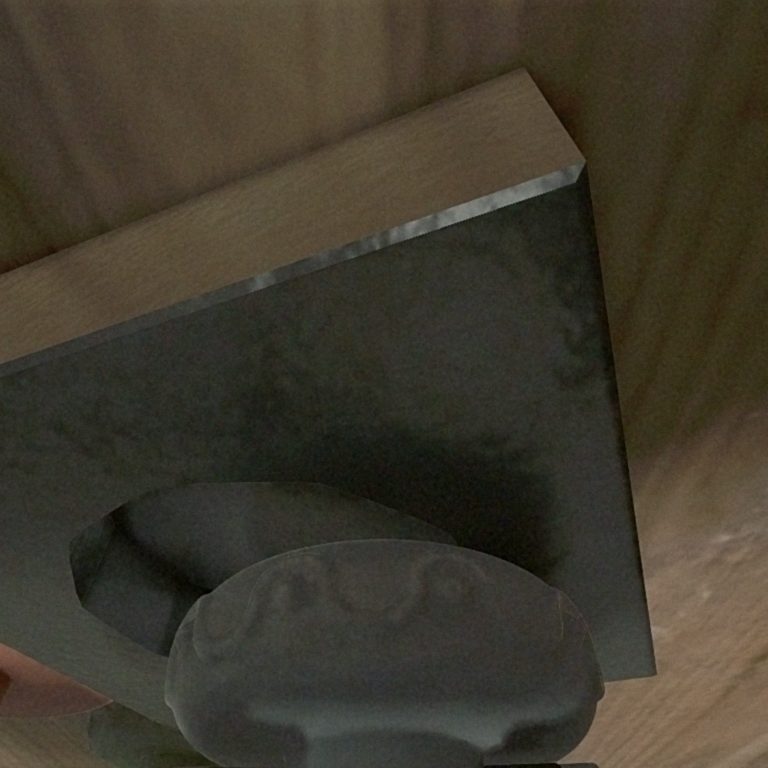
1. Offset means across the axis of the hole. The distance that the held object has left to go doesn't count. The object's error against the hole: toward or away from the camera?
Toward
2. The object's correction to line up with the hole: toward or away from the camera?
Away
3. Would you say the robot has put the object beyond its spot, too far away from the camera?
No
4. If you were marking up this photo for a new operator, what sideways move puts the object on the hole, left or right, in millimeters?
Left, 16.9 mm
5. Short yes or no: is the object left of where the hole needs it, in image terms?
No
